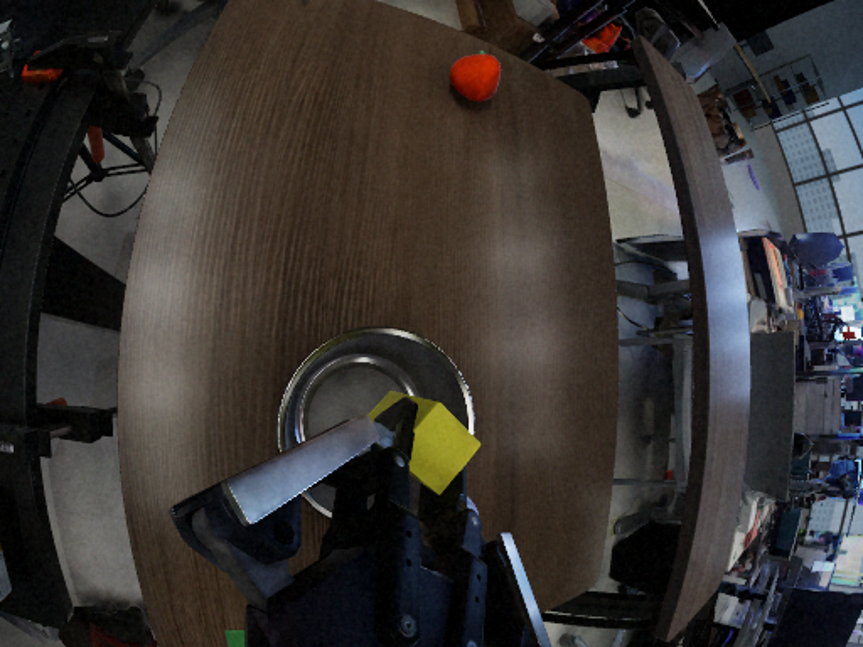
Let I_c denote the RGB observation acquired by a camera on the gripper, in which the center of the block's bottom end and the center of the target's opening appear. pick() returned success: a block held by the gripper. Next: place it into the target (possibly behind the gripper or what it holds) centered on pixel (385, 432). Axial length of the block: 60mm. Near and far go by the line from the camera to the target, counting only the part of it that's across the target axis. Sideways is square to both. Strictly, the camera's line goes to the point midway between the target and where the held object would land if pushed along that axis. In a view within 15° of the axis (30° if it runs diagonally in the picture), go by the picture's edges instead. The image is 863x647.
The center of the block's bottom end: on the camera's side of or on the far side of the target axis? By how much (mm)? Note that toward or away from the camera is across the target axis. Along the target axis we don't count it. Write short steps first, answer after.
Leading end at [391, 426], target at [385, 432]
Gap along the axis ≈ 1.8 mm
Pushed straight in, it lands at [390, 425]
Its miss has a component of 1.7 px away from the camera
Scale that way ≈ 1.67 px/mm
Offset = 1.7 / 1.67 = 1.0 mm
=> 1.0 mm to the far side
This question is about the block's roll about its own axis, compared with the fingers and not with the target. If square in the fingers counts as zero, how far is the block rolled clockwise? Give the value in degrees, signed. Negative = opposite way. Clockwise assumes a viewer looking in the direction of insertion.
1
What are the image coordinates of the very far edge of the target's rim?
[463, 465]
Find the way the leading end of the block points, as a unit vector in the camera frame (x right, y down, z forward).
[-0.44, 0.09, 0.89]
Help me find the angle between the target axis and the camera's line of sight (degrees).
22
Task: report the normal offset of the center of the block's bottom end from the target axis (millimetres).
4.5
